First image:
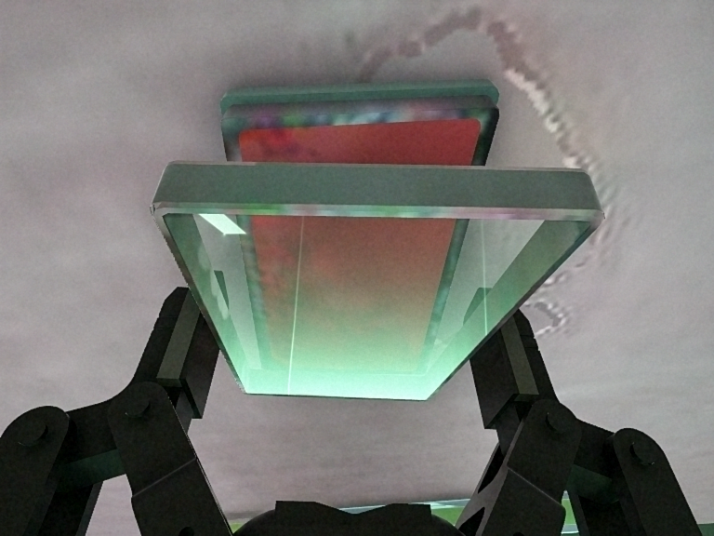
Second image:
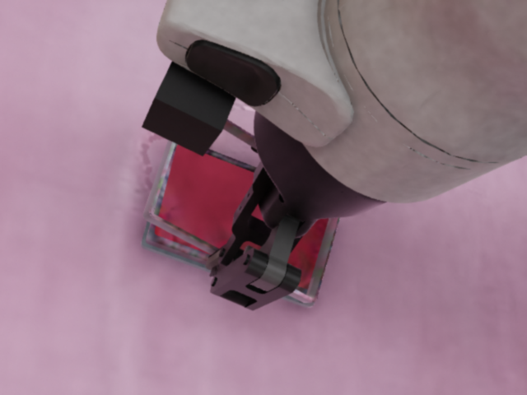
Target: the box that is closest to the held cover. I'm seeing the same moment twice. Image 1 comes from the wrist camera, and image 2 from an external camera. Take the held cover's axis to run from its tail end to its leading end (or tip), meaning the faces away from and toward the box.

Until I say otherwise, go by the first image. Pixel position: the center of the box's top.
(349, 278)
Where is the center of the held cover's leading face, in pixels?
(349, 311)
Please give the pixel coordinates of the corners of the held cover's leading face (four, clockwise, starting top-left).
(141, 133), (595, 170), (427, 378), (246, 370)
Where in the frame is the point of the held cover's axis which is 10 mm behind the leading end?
(348, 341)
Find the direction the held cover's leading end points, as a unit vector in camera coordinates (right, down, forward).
[0.01, -0.85, 0.53]
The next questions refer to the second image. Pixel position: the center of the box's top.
(246, 217)
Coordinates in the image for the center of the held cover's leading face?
(246, 205)
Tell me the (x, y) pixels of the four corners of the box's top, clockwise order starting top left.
(176, 135), (341, 199), (317, 301), (137, 238)
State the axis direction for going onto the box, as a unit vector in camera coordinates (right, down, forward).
[-0.30, 0.31, 0.90]
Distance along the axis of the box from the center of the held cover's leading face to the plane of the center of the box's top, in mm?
22 mm
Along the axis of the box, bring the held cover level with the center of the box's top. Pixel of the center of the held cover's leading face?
(237, 214)
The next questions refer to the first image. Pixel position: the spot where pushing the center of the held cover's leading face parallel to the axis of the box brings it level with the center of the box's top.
(349, 264)
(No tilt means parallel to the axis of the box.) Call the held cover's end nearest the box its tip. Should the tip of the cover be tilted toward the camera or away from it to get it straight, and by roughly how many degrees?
Away from the camera, 15.8°
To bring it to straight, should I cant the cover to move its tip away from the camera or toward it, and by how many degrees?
Tip away from the camera, 15.8°
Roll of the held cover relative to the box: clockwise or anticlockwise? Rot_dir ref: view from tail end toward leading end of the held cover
clockwise
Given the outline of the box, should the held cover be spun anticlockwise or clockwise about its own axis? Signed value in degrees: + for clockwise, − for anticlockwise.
-2.6
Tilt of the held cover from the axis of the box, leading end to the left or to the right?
right
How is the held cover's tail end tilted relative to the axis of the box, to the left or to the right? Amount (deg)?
left, 1.6°
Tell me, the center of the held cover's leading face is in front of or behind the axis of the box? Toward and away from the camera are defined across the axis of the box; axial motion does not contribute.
in front
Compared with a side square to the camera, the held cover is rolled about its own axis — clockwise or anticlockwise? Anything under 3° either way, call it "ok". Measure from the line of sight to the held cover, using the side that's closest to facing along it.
clockwise
